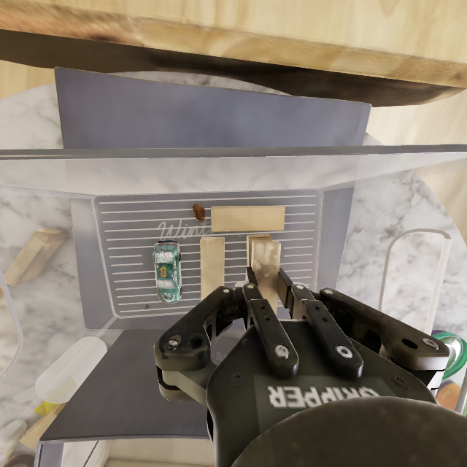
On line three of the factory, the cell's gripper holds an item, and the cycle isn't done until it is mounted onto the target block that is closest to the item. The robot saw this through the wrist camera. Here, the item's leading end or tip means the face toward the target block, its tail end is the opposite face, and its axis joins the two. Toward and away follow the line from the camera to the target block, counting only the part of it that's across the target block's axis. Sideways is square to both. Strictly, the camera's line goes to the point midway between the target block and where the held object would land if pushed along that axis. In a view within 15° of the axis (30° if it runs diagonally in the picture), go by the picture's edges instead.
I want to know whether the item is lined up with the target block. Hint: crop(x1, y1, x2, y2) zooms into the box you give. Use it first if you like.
crop(210, 220, 330, 340)
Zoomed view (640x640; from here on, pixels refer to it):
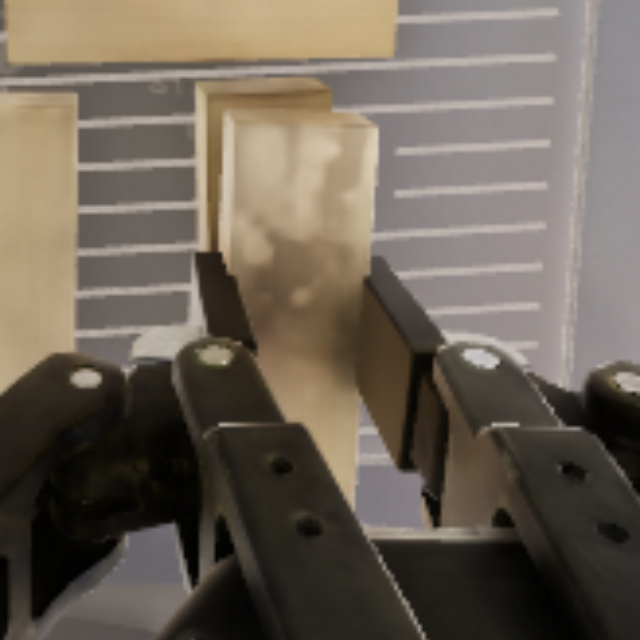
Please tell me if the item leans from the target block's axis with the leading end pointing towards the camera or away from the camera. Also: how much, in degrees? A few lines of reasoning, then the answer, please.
Leading end at (280, 297)
10 mm back along its center line: (291, 318)
If it were straight, that would be at (293, 321)
The difference has a component of 3.3 px towards the camera
At about 4.92 px/mm, that's 3.3 / 4.92 = 0.7 mm
Its tail end leans asin(0.7 / 10) = 4° that way, so its leading end points away from the camera
=> 4° away
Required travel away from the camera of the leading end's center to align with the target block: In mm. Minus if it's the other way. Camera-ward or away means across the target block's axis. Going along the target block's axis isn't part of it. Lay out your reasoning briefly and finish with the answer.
Leading end at (280, 297), target block at (270, 272)
Gap along the axis ≈ 6.4 mm
Pushed straight on, it lands at (273, 283)
Its miss has a component of 11.1 px away from the camera
Scale that way ≈ 4.52 px/mm
Offset = 11.1 / 4.52 = 2.5 mm
=> -2.5
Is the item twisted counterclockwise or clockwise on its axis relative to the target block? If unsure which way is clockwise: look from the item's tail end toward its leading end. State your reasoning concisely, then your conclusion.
Across its leading end, its midline runs from (216, 296) to (344, 298)
Matched to the target block, that would run from (216, 300) to (344, 294)
So it's rolled about 4° clockwise
=> Clockwise
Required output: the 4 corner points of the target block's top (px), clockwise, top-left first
(203, 94), (335, 87), (331, 435), (209, 444)
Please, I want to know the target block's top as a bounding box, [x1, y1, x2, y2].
[203, 87, 335, 444]
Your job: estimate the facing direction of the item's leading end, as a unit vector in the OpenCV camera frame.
[-0.02, -0.13, 0.99]
